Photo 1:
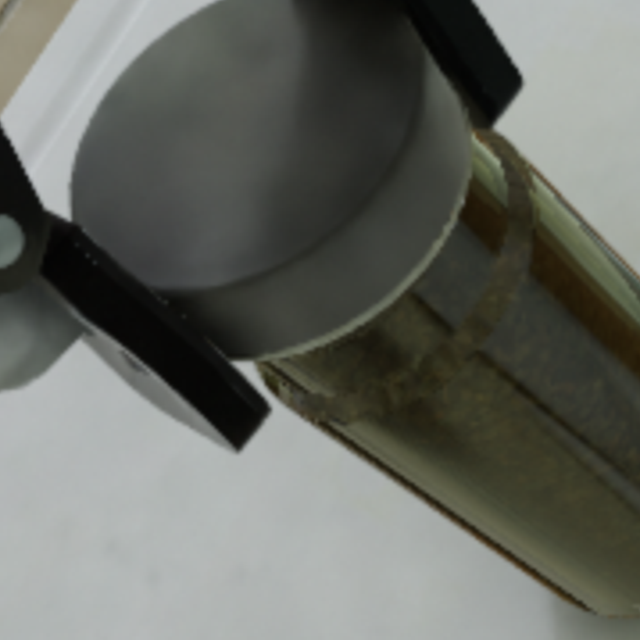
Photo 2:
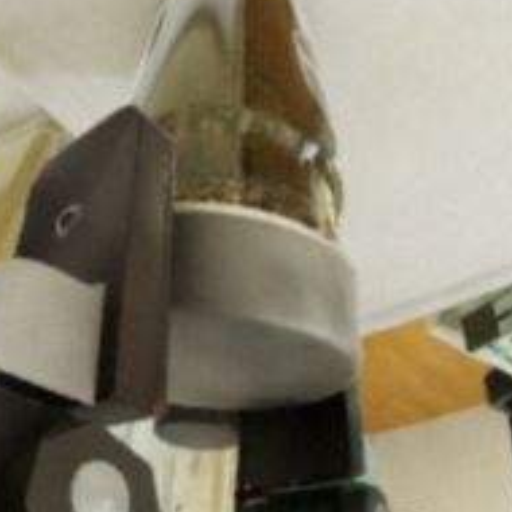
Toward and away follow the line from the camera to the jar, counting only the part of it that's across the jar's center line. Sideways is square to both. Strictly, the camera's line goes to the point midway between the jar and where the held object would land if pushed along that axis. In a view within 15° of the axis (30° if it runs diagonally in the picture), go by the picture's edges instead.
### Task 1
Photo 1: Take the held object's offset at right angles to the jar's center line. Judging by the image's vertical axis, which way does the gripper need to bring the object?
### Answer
Up
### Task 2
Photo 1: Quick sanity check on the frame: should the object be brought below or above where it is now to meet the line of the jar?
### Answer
Above
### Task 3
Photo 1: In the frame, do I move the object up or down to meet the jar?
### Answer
up
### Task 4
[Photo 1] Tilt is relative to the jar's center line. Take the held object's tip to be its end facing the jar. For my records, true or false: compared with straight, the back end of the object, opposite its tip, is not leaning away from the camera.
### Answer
True
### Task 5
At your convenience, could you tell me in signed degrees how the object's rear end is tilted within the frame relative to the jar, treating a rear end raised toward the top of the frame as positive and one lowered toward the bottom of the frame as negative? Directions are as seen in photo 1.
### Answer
+8°
